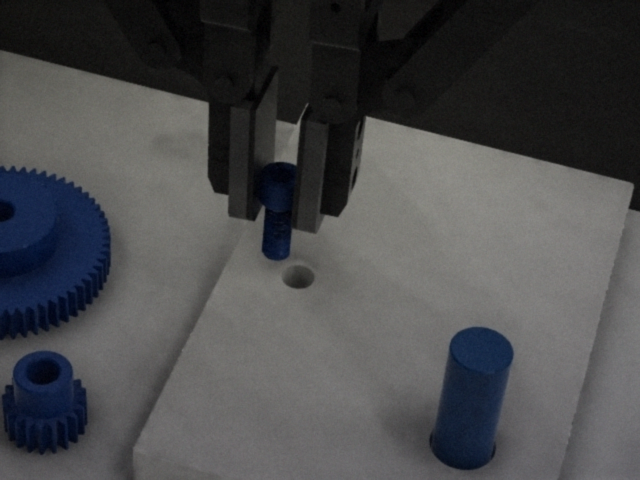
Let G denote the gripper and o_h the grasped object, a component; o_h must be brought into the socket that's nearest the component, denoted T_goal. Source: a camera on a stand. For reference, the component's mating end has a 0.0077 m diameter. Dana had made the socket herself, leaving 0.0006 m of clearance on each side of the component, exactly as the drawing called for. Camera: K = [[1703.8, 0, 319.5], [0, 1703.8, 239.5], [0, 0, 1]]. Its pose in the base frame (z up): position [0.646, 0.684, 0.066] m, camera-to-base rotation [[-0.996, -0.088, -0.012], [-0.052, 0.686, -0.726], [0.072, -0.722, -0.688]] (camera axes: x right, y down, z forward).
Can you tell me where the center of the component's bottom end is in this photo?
(275, 252)
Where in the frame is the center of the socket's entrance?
(298, 276)
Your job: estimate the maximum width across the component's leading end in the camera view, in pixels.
28
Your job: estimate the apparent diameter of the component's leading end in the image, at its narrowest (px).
18
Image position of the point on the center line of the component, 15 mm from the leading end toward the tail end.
(279, 209)
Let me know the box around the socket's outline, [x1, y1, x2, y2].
[281, 265, 314, 287]
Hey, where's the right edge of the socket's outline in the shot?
(314, 277)
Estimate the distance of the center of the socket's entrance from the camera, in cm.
47.6 cm
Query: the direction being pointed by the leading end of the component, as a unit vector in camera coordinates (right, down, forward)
[-0.09, 0.78, 0.63]
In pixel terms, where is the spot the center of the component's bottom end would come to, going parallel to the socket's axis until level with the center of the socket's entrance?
(273, 277)
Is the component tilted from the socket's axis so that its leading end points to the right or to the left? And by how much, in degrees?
1° left
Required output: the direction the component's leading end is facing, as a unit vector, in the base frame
[0.01, 0.08, -1.00]
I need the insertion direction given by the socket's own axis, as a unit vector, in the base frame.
[0.00, 0.00, -1.00]
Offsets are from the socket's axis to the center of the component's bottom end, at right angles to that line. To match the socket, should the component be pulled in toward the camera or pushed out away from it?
Pushed out
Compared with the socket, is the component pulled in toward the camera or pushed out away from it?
Pulled in
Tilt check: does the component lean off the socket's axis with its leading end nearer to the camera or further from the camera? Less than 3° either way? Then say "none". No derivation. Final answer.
Nearer
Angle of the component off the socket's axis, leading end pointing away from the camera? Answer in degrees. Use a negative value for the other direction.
-5
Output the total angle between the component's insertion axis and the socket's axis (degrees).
5
